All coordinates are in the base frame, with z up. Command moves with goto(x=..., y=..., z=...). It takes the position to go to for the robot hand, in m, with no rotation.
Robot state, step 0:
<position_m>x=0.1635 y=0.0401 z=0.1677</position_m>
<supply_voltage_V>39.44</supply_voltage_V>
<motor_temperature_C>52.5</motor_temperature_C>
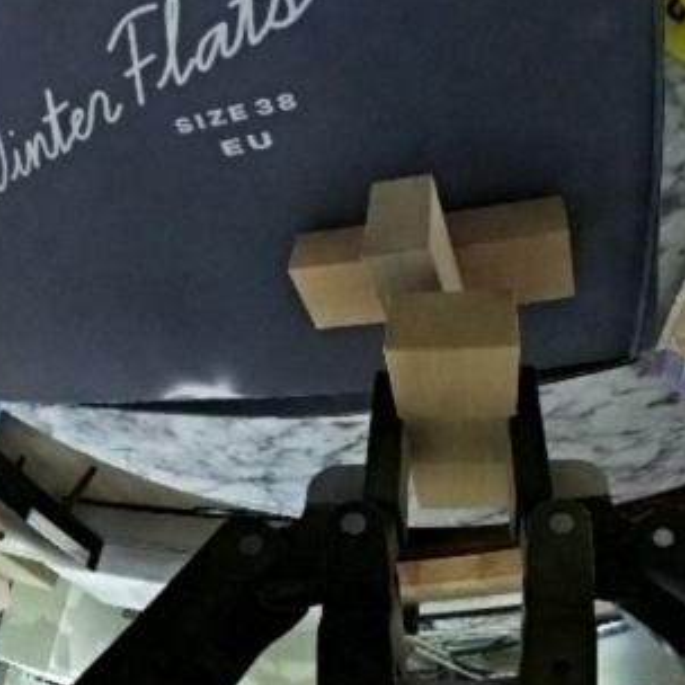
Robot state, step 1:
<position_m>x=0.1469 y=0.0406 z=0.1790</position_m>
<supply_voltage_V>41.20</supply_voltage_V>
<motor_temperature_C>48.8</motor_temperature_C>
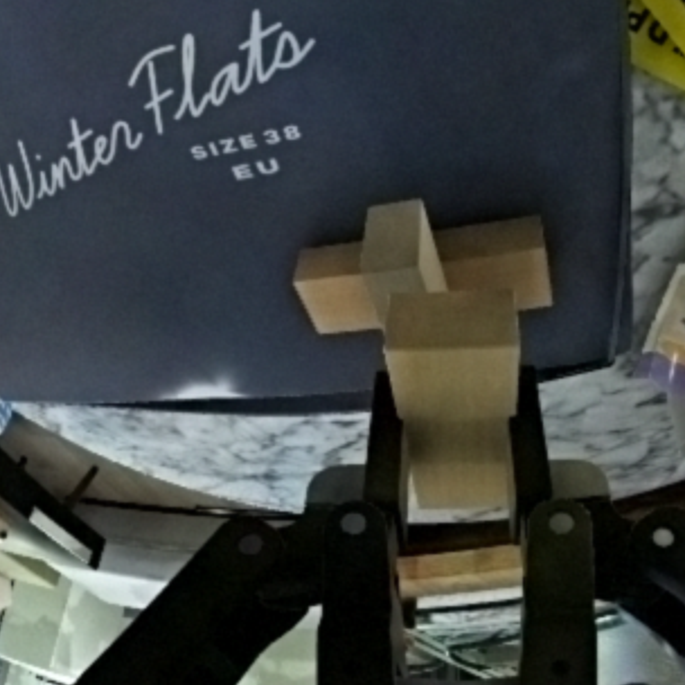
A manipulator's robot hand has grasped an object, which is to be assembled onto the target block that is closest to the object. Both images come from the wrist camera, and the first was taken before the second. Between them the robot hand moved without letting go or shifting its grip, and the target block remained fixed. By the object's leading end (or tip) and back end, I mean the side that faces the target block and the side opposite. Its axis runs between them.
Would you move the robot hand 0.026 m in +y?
goto(x=0.1469, y=0.0666, z=0.1790)
